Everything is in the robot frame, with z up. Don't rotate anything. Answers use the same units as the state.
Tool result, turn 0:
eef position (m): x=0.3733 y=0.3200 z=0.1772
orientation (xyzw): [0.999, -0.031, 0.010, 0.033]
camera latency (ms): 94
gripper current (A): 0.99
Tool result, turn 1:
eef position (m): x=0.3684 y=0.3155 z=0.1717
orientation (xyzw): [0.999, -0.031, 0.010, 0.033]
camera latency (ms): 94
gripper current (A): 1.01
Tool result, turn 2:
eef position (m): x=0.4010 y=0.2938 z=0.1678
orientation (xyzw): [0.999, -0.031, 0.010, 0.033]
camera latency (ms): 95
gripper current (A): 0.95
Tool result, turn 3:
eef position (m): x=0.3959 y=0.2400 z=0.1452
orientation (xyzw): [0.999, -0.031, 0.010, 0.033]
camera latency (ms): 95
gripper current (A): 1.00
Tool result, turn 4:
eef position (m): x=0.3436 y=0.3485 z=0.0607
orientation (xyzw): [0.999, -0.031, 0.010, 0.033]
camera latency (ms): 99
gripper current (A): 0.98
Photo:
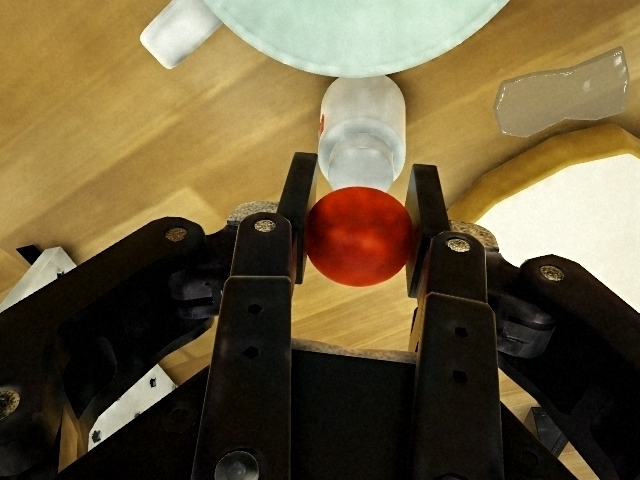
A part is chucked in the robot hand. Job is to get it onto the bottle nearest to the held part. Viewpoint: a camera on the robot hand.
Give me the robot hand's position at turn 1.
x=0.3684 y=0.3155 z=0.1717

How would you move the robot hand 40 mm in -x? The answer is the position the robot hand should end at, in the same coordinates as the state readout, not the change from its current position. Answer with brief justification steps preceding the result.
Now at x=0.3436 y=0.3485 z=0.0607
Move by x=-0.0400 y=0.0000 z=0.0000
x: 0.3436 - 0.0400 = 0.3036
y: 0.3485 + 0.0000 = 0.3485
z: 0.0607 + 0.0000 = 0.0607
Answer: x=0.3036 y=0.3485 z=0.0607

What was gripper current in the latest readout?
0.98 A
